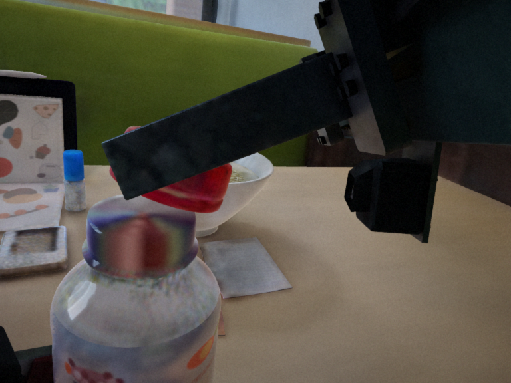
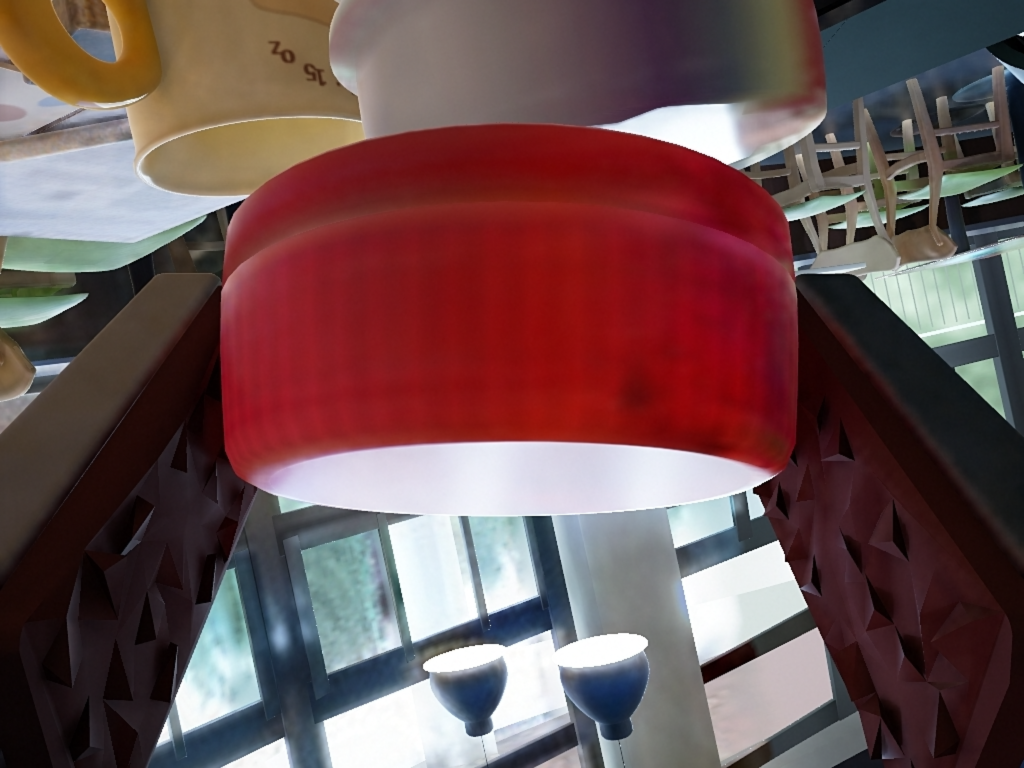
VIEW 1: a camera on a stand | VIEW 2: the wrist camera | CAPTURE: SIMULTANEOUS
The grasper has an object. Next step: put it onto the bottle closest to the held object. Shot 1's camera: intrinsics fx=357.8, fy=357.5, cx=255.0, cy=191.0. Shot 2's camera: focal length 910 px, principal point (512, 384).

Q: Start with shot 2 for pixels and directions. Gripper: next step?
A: Tilt the object's tail end 10 deg to the right and 15 deg away from the viewer, pivoting on its leading end. Shift the object 8.7 mm to the right and 6.0 mm away from the viewer. Then guide it straight on.
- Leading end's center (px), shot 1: (166, 189)
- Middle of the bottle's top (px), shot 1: (143, 212)
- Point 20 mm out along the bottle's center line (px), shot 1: (145, 157)
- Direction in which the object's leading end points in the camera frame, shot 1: [-0.38, 0.91, 0.16]
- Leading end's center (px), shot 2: (508, 263)
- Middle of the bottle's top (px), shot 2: (602, 173)
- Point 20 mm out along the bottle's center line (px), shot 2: (653, 412)
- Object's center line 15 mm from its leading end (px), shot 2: (510, 457)
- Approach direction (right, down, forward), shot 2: [-0.21, -0.98, 0.01]
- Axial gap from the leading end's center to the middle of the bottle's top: 6.3 mm
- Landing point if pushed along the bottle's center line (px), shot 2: (491, 182)
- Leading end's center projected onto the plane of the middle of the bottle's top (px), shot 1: (165, 204)
